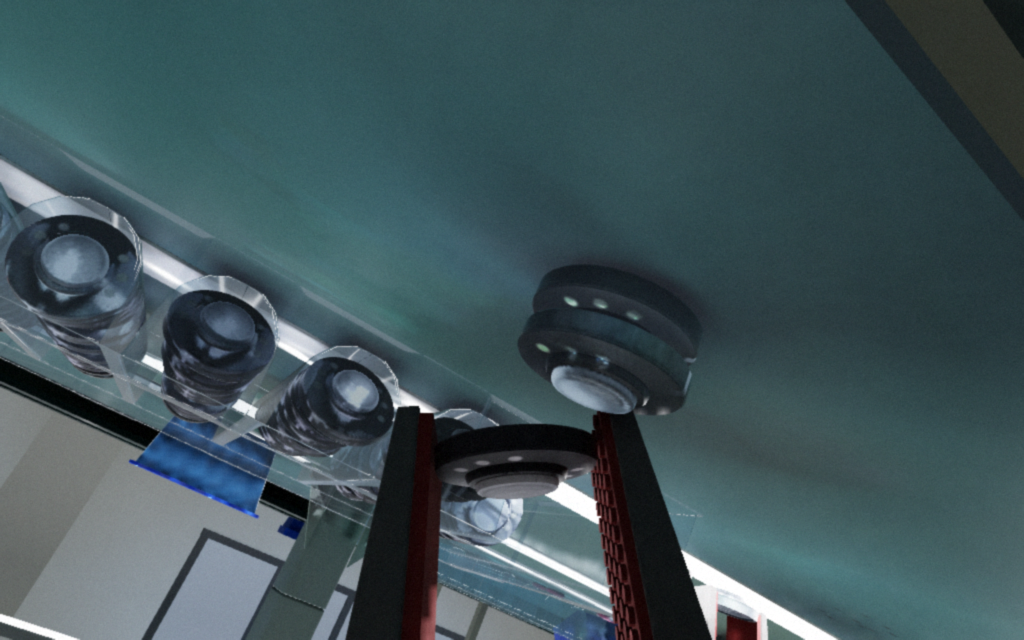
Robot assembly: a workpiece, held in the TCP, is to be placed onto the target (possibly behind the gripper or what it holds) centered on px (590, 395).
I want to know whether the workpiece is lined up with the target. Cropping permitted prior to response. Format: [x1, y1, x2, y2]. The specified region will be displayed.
[380, 260, 730, 610]
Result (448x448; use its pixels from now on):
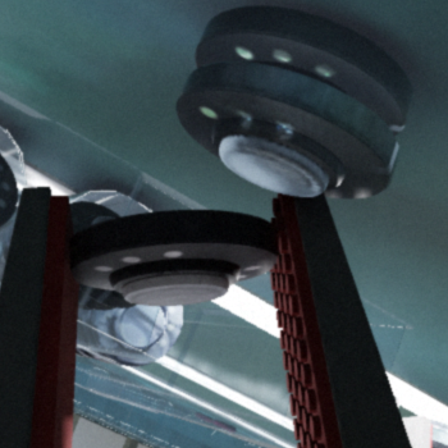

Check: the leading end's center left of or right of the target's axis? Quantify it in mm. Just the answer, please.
11.0 mm left

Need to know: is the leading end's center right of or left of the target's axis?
Left

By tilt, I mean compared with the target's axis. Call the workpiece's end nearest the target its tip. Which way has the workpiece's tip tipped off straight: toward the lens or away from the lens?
Away from the lens, by 2°.

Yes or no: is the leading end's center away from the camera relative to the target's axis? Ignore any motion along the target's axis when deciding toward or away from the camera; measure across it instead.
Yes

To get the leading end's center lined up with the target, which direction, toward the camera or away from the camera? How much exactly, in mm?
16.6 mm toward

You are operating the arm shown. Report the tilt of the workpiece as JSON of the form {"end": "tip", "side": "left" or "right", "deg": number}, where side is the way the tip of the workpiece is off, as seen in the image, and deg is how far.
{"end": "tip", "side": "left", "deg": 25}

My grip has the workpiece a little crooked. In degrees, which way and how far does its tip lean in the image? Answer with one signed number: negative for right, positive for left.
25°
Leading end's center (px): x=172, y=239
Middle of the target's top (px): x=269, y=173
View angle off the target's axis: 71°
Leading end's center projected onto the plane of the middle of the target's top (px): x=197, y=178
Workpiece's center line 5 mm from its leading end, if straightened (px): x=161, y=266
